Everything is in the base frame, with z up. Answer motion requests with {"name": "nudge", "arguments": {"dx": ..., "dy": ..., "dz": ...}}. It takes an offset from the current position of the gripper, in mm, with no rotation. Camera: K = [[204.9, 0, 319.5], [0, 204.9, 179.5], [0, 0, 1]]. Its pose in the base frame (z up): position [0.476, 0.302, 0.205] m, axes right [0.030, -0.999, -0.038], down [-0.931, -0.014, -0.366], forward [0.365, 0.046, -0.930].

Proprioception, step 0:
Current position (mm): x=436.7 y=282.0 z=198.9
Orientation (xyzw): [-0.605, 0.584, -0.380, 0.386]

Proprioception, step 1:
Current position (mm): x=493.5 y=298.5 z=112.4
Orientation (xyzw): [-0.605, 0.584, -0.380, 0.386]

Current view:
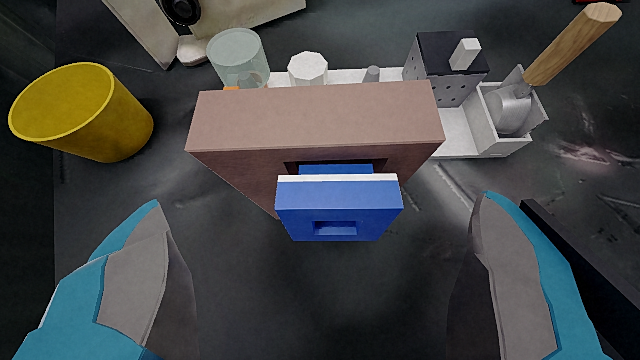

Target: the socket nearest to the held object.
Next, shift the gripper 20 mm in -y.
{"name": "nudge", "arguments": {"dx": 0.0, "dy": -20.0, "dz": 0.0}}
